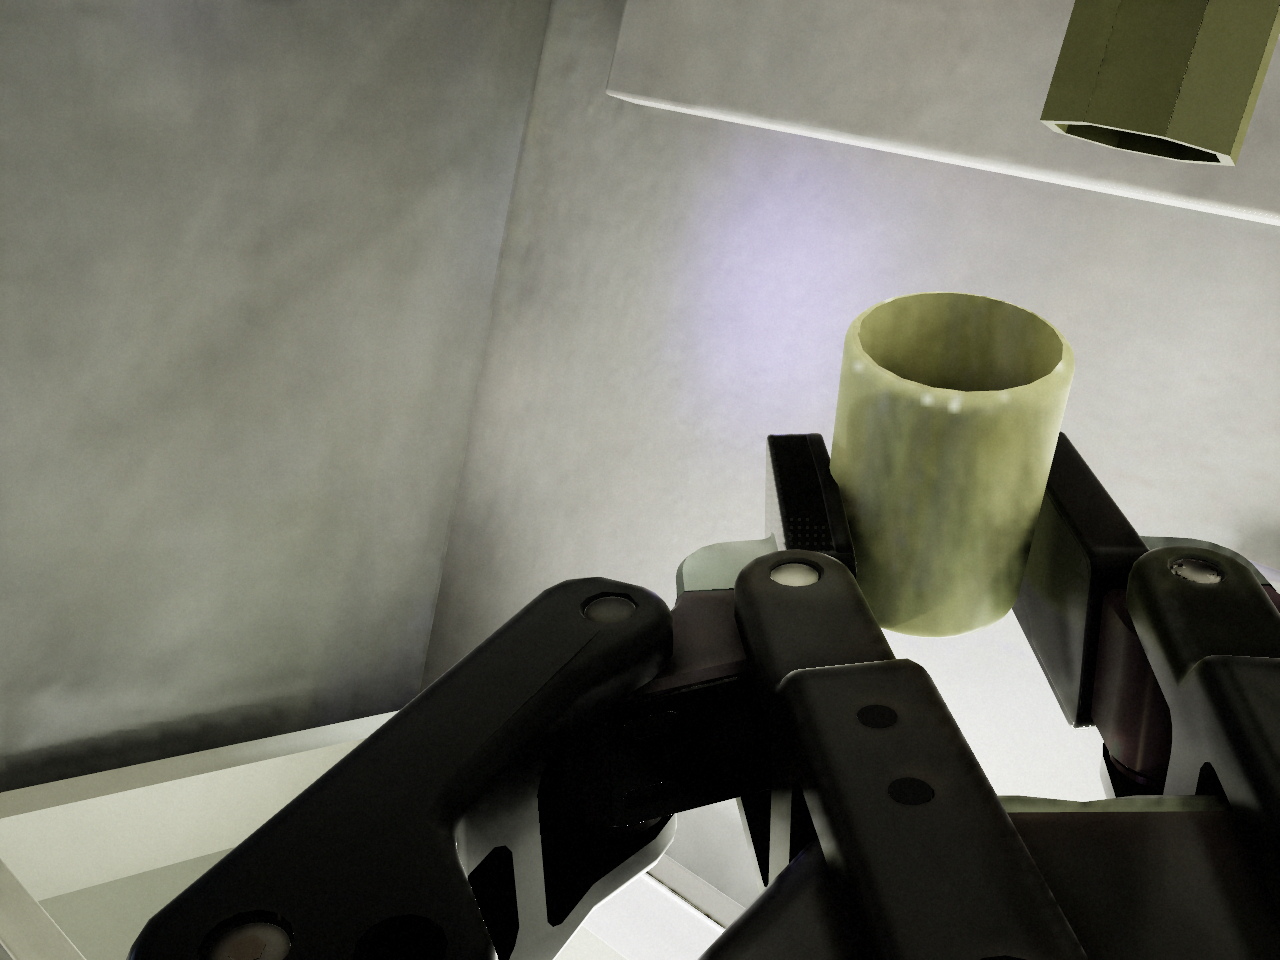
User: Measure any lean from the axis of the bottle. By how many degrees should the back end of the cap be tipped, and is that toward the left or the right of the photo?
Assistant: 6°, toward the left.

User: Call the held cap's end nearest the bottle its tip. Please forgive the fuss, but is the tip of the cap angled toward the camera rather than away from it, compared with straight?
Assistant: Yes

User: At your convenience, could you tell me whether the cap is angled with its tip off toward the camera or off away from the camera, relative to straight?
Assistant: Toward

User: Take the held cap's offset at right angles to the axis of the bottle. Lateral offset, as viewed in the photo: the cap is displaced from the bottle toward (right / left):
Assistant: Left

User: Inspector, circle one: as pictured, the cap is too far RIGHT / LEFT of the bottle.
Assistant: Left
